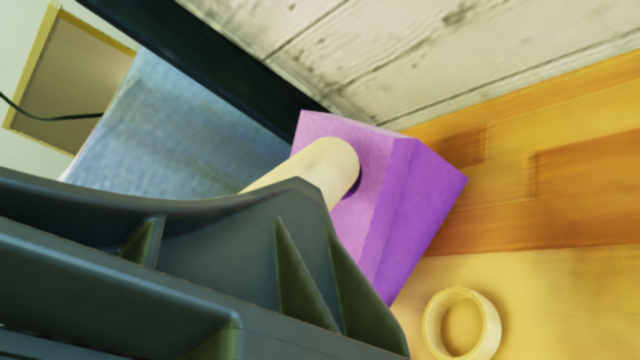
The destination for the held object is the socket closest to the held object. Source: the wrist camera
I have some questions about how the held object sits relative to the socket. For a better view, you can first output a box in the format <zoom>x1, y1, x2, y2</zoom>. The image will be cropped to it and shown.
<zoom>270, 110, 410, 250</zoom>
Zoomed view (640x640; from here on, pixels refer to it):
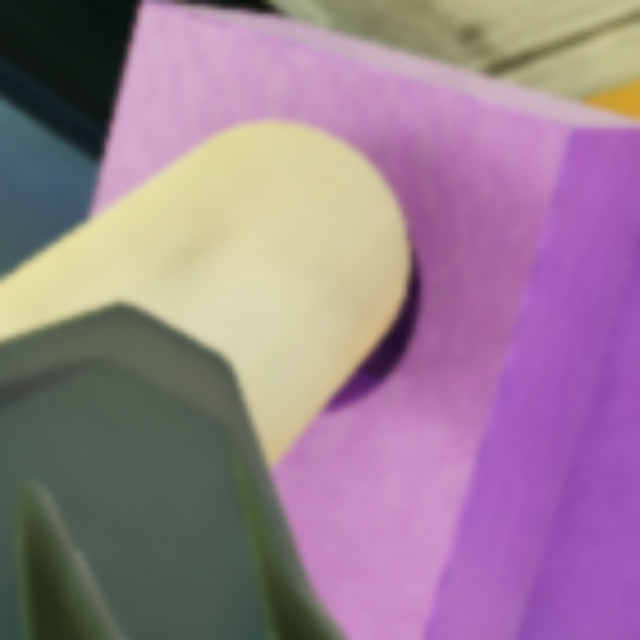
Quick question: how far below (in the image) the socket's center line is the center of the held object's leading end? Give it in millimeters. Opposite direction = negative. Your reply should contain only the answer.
-4.5
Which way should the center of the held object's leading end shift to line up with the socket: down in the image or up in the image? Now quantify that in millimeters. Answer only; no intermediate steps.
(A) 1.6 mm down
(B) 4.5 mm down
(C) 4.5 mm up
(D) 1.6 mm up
B
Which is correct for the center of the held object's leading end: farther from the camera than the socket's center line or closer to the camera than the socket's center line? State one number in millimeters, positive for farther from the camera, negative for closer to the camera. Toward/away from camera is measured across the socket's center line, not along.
-3.4
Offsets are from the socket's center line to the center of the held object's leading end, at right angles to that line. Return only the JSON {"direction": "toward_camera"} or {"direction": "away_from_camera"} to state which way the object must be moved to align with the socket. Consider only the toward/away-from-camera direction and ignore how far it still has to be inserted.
{"direction": "away_from_camera"}
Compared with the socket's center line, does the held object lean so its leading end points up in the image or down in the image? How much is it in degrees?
Up, 15°
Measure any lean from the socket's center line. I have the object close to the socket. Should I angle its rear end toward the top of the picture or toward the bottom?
Top
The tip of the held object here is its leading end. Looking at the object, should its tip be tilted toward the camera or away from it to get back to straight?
toward
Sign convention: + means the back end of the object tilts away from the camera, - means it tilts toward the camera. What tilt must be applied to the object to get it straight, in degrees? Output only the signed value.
+4
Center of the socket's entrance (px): [298, 286]
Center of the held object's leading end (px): [284, 248]
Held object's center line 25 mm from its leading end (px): [204, 320]
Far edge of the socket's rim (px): [185, 300]
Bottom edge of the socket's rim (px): [315, 414]
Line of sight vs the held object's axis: 26°
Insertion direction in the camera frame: [0.46, -0.08, 0.89]
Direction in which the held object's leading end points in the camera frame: [0.35, -0.32, 0.88]
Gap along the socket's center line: 9.7 mm
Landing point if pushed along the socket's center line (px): [320, 244]
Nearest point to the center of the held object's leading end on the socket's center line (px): [262, 291]
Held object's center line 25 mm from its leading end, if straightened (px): [176, 260]
